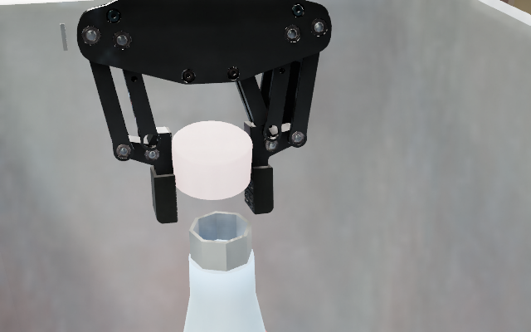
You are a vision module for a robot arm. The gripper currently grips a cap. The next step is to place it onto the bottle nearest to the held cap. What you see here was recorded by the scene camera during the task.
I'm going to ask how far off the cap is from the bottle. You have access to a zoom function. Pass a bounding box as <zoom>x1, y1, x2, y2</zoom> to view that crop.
<zoom>120, 120, 310, 310</zoom>
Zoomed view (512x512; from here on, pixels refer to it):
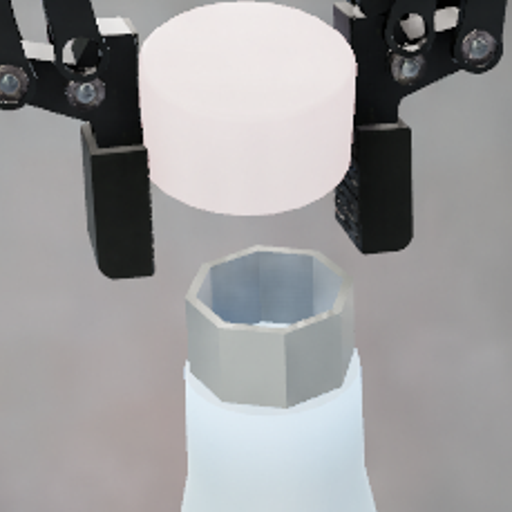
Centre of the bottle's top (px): [270, 287]
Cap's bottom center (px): [245, 150]
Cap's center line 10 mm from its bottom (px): [247, 91]
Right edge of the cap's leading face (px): [351, 150]
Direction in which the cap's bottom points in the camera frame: [-0.06, 0.82, 0.58]
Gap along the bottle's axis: 21 mm
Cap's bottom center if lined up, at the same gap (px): [265, 160]
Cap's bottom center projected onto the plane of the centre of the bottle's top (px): [251, 276]
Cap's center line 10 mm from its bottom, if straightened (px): [243, 86]
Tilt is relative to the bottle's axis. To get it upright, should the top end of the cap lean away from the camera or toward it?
away
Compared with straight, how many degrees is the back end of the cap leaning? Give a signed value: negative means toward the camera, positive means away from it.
-9°
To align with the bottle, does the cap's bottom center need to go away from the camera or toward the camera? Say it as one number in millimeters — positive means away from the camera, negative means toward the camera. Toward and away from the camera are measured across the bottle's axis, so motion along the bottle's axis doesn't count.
-3
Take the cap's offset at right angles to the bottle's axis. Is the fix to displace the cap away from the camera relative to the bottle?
No
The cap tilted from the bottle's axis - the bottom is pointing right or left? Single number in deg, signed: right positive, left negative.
-3
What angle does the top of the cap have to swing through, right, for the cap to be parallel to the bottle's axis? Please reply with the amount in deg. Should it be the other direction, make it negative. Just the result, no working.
-3
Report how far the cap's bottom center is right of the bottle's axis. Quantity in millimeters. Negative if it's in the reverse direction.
-3
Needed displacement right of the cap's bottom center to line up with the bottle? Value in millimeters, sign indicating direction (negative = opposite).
+3
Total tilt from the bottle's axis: 9°
